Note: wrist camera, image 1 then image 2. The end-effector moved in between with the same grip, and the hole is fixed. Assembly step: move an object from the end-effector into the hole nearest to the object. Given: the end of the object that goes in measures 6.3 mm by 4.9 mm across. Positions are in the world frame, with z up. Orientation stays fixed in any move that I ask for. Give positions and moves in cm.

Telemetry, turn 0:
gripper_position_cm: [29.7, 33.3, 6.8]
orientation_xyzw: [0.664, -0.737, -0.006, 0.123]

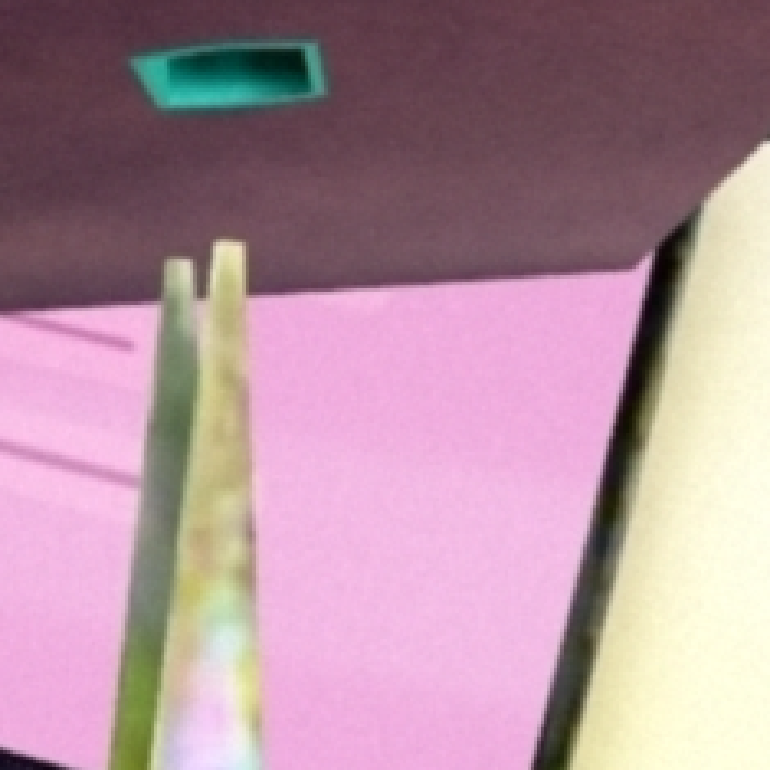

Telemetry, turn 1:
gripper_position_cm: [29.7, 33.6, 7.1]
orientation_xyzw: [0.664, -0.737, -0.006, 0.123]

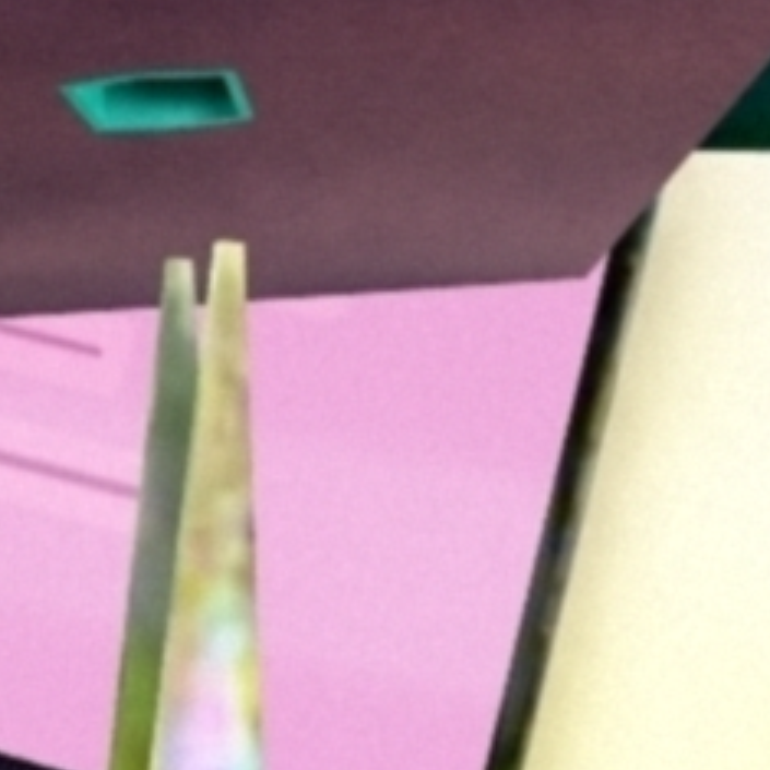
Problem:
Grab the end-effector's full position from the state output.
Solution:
[29.7, 33.6, 7.1]

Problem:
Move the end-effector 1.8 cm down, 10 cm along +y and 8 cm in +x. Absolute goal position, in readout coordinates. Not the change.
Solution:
[37.7, 43.6, 5.3]

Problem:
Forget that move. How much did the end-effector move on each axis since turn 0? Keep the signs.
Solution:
[0.0, 0.3, 0.3]
